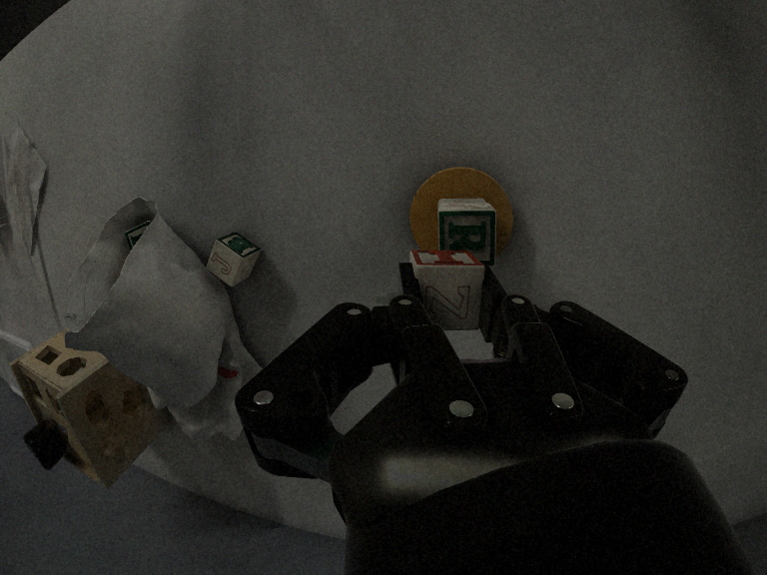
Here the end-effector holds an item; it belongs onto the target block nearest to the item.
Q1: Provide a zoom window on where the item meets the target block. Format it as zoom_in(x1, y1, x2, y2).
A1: zoom_in(320, 160, 550, 390)
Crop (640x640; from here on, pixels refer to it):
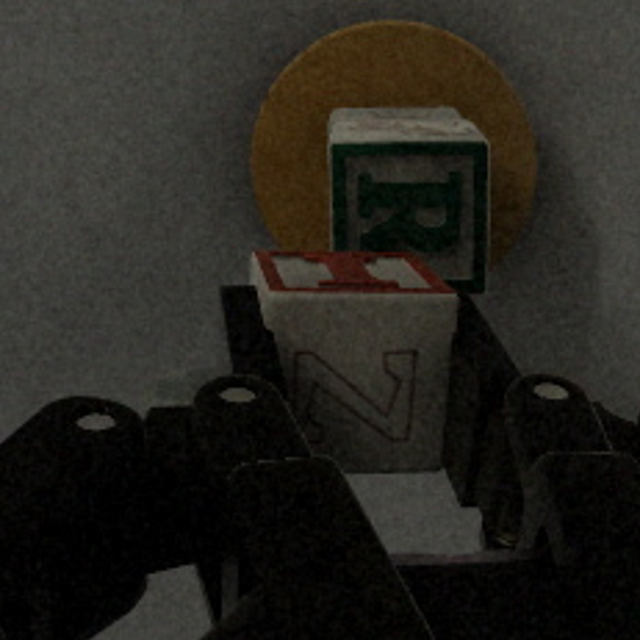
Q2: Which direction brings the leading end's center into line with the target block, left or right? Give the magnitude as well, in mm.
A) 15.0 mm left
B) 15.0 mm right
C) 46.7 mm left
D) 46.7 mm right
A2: B
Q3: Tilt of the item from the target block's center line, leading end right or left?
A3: left
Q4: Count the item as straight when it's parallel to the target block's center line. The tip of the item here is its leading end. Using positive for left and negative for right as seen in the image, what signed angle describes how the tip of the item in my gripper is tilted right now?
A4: 11°
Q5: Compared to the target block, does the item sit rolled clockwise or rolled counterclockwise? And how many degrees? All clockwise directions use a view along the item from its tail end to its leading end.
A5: 4 degrees clockwise
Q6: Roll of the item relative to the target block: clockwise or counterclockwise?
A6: clockwise
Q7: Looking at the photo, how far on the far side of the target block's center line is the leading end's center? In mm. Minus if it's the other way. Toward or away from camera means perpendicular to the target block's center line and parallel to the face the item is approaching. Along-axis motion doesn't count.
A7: +18.7
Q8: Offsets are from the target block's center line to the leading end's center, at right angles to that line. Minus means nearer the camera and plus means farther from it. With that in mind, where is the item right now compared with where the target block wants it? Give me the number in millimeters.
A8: +18.7 mm
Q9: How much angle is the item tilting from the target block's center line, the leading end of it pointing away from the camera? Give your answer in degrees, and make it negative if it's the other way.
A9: +1
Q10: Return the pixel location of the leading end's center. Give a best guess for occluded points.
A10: [330, 331]
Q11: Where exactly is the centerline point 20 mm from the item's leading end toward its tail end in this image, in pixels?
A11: [349, 366]
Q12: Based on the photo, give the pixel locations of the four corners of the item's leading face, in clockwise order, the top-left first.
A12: [250, 249], [415, 250], [403, 407], [246, 409]
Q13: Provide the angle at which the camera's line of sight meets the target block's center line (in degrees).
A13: 13
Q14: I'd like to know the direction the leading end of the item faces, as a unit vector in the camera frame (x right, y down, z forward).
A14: [-0.01, -0.31, 0.95]
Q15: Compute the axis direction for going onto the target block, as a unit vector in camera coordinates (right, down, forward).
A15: [0.18, -0.34, 0.92]
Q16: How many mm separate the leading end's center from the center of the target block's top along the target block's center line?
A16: Can't tell exactly when looking along the axis: probably 6 to 26 mm. A side view would help.
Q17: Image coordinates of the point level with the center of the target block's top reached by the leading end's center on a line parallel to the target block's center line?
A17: [332, 314]
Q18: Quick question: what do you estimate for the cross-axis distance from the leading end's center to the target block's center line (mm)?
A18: 24.0
